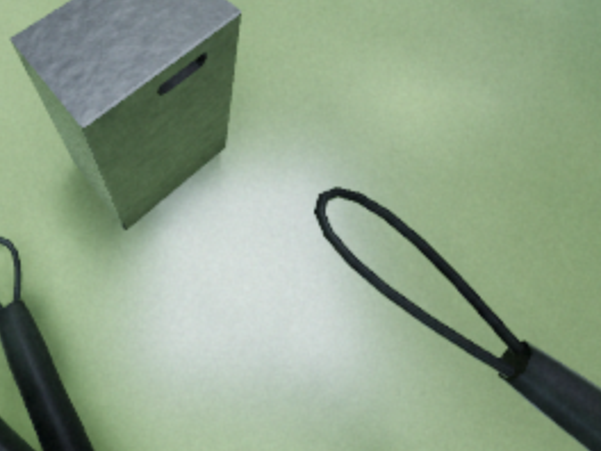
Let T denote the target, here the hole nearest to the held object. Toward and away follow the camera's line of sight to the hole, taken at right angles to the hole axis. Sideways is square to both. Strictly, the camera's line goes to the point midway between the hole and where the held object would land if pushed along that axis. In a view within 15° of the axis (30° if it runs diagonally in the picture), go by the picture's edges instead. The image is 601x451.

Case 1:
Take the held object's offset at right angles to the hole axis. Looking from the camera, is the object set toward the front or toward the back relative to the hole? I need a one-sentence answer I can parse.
It is set toward the front.
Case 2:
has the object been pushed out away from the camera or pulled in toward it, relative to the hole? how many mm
pulled in toward the camera, 4 mm
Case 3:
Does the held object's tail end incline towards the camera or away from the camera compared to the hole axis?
away
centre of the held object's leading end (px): [318, 194]
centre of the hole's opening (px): [182, 75]
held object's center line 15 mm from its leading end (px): [425, 282]
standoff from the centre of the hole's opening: 28 mm
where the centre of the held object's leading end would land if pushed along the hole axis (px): [177, 65]
